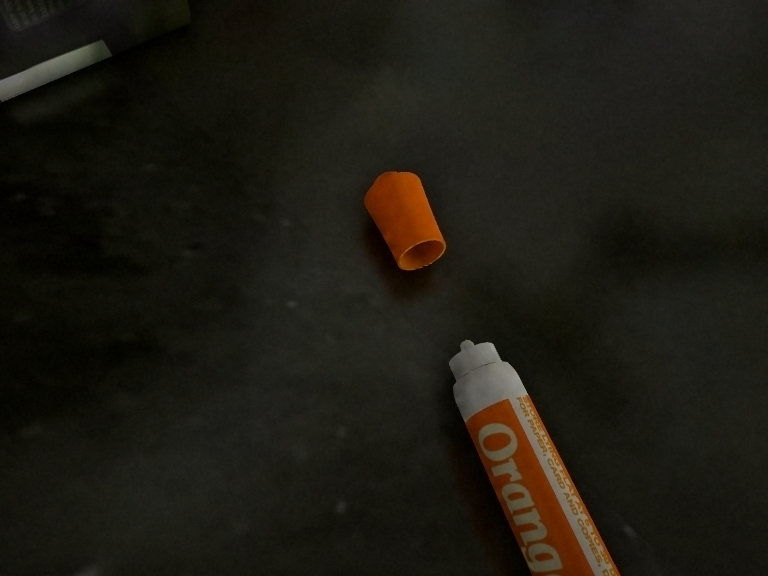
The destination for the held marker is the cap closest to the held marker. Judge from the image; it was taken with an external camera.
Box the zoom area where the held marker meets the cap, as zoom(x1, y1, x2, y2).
zoom(290, 100, 690, 500)
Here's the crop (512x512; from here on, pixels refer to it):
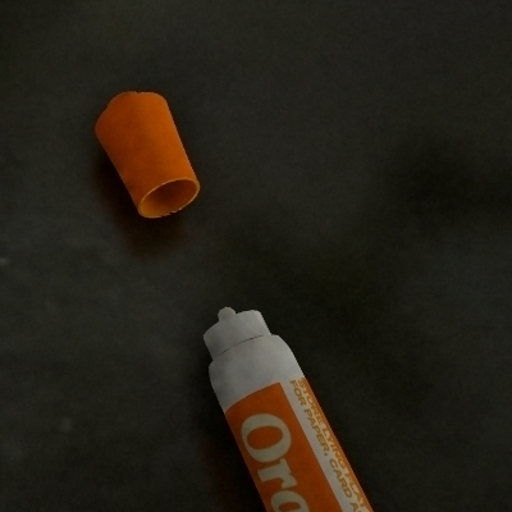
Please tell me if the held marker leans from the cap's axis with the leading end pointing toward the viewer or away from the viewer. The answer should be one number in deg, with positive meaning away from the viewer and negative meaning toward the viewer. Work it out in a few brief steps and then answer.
If it were straight, the held marker would be seen about 71° from end-on
It's seen about 71° from end-on
Its rear end leans 71 - 71 = 0°
Final answer: 0
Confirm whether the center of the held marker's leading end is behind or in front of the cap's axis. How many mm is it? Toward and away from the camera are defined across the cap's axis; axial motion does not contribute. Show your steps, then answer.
Leading end at [223, 308], cap at [168, 198]
Gap along the axis ≈ 29.4 mm
Pushed straight in, it lands at [168, 192]
Its miss has a component of 5.3 px toward the viewer
Scale that way ≈ 2.14 px/mm
Offset = 5.3 / 2.14 = 2.5 mm
Final answer: 2.5 mm in front
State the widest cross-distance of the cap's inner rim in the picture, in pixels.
61
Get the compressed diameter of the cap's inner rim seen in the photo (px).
28
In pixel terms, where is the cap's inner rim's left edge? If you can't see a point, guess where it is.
[141, 211]
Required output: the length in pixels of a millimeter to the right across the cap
4.5
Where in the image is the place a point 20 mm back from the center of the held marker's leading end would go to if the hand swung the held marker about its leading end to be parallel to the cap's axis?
[266, 399]
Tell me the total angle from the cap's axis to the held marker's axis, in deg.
1
